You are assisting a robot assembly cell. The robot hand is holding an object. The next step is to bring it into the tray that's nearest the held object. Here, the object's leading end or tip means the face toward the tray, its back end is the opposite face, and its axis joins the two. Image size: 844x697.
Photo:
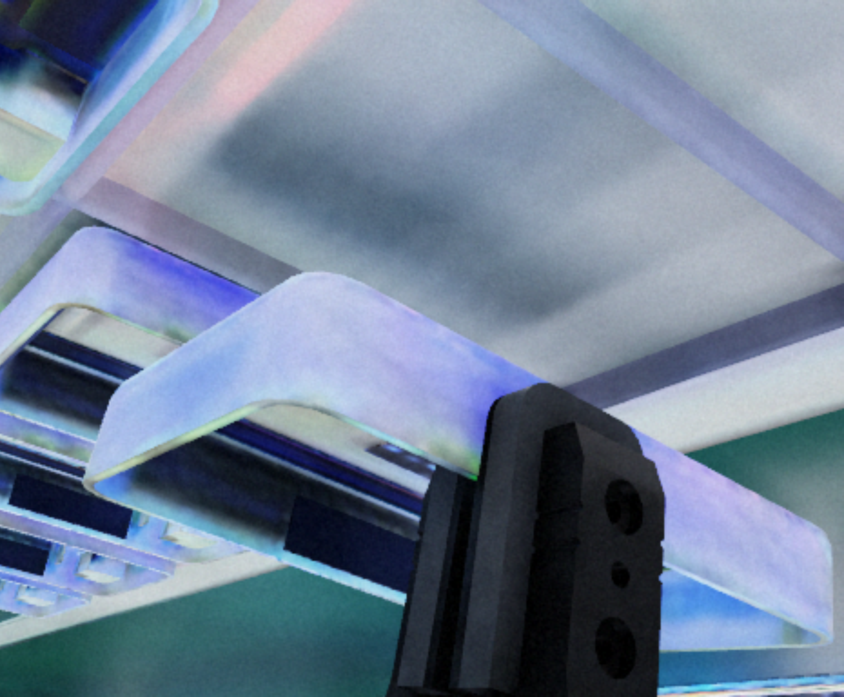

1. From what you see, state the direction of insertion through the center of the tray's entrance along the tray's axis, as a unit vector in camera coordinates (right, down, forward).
[0.12, -0.88, 0.46]
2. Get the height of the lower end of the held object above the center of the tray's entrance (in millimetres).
34 mm
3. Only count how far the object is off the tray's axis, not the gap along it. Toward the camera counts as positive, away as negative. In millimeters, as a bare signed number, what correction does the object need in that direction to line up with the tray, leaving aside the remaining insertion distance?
10
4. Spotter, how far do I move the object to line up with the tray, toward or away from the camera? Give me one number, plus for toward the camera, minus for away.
+10 mm
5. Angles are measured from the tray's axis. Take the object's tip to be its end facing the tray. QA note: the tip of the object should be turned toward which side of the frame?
Left
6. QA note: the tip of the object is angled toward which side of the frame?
Right
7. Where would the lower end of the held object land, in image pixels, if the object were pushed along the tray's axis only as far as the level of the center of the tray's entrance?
(488, 283)
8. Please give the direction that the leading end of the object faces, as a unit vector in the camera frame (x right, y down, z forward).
[0.18, -0.88, 0.44]
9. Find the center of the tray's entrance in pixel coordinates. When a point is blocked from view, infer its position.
(484, 251)
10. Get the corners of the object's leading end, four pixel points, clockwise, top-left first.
(110, 384), (321, 249), (842, 532), (556, 569)
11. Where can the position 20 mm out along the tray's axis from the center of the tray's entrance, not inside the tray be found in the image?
(476, 353)
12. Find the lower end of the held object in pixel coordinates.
(474, 457)
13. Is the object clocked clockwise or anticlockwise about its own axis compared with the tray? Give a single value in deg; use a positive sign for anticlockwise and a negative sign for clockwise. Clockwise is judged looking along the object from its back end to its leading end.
+1
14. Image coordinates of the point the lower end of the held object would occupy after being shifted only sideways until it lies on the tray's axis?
(469, 433)
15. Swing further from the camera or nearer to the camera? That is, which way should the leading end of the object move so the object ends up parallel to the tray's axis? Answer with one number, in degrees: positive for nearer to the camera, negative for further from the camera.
-1
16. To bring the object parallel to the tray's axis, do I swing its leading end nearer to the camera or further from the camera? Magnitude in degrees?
Further, 1°
